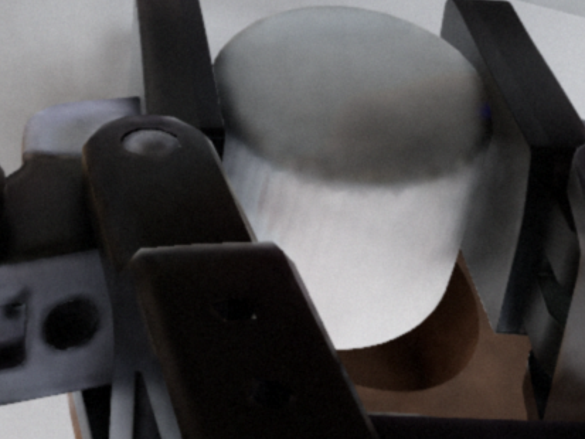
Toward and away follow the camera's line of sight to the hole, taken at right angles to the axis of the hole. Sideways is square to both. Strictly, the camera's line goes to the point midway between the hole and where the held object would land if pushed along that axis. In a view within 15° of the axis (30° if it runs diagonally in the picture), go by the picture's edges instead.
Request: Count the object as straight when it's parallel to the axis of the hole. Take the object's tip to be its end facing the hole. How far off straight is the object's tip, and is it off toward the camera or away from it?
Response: 7°, away from the camera
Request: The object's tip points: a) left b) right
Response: b
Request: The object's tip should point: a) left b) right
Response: a
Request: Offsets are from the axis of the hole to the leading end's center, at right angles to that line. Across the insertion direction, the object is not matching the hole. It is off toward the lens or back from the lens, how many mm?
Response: Toward the lens, 3.5 mm.
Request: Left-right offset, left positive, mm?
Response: 5.6 mm
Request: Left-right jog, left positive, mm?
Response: -5.6 mm
